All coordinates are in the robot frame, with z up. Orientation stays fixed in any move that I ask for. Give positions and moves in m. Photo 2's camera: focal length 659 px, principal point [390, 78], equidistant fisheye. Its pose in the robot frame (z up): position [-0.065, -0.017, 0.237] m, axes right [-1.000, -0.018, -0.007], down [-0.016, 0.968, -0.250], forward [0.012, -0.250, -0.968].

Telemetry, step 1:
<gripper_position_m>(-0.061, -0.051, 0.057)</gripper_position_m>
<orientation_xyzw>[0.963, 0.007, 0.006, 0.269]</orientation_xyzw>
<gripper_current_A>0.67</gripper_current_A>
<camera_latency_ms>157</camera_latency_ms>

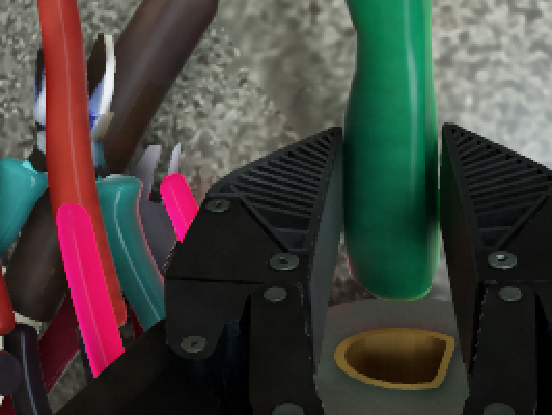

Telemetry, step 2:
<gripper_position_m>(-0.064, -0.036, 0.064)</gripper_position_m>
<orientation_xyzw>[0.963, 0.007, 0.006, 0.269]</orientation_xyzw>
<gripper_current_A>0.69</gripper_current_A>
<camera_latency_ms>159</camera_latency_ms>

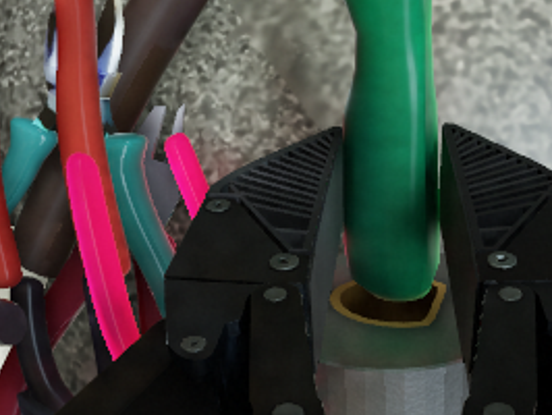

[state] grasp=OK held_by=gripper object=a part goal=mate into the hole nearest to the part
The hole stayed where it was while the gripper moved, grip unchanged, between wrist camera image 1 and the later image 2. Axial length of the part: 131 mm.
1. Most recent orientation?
[0.963, 0.007, 0.006, 0.269]
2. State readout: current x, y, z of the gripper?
(-0.064, -0.036, 0.064)
